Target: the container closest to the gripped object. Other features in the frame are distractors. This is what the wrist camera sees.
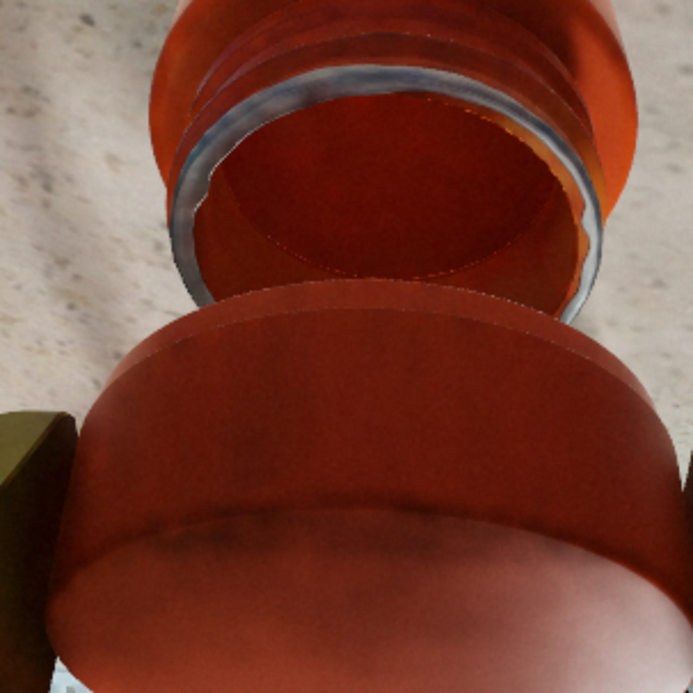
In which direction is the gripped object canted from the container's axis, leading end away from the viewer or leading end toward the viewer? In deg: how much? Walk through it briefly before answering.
If it were straight, the gripped object would be seen about 53° from end-on
It's seen about 59° from end-on
Its tail end leans 59 - 53 = 6° away from the viewer, so its leading end points toward the viewer
=> 6° toward

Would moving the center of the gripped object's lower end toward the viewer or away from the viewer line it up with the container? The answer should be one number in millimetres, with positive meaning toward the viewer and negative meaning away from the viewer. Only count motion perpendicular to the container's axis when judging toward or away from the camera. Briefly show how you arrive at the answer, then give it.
Leading end at (373, 456), container at (382, 255)
Gap along the axis ≈ 15.6 mm
Pushed straight on, it lands at (380, 329)
Its miss has a component of 73.9 px away from the viewer
Scale that way ≈ 7.37 px/mm
Offset = 73.9 / 7.37 = 10.0 mm
=> +10.0

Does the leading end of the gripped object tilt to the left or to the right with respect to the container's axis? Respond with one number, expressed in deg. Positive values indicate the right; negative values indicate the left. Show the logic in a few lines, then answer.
Leading end at (373, 456)
10 mm back along its center line: (371, 564)
If it were straight, that would be at (368, 556)
The difference has a component of 3.5 px to the right
At about 12.17 px/mm, that's 3.5 / 12.17 = 0.3 mm
Its tail end leans asin(0.3 / 10) = 2° that way, so its leading end points to the left
=> -2

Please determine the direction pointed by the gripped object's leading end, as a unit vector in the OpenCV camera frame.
[0.05, -0.70, 0.71]
